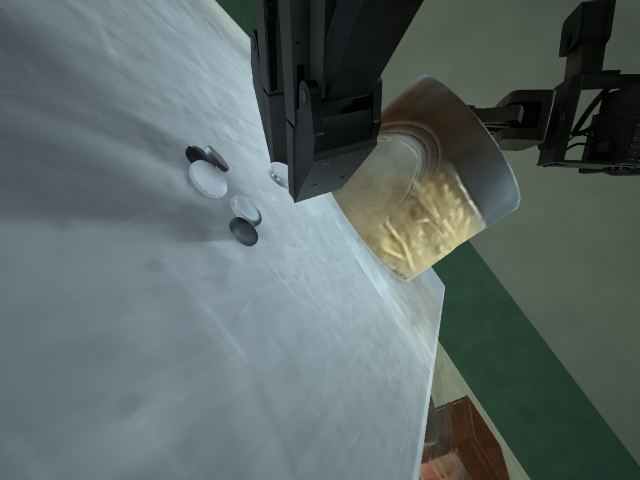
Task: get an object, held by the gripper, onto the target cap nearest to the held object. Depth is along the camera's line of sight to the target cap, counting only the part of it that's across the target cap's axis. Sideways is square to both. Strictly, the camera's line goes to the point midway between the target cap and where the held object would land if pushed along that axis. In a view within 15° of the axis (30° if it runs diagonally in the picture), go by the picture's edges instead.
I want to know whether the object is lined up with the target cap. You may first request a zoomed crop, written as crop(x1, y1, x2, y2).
crop(210, 150, 310, 250)
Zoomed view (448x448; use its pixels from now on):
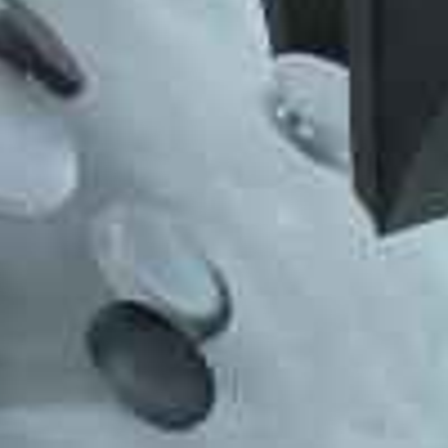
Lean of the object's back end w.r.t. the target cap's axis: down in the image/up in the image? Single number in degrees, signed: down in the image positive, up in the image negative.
-15
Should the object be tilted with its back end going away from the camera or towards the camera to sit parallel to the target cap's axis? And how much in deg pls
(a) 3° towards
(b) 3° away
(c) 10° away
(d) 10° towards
c
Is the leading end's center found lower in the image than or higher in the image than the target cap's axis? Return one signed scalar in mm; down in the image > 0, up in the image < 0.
0.5
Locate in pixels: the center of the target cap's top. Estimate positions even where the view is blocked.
[173, 264]
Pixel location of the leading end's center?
[336, 126]
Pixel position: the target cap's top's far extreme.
[200, 240]
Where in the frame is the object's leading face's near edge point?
[308, 157]
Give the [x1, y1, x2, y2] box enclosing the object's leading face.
[256, 69, 412, 186]
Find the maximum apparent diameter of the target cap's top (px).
170 px
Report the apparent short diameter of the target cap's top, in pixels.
76 px
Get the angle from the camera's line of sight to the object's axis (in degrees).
64°
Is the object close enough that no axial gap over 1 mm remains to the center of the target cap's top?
no
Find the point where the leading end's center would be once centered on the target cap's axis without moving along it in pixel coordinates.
[332, 124]
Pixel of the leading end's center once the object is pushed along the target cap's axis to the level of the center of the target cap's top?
[178, 265]
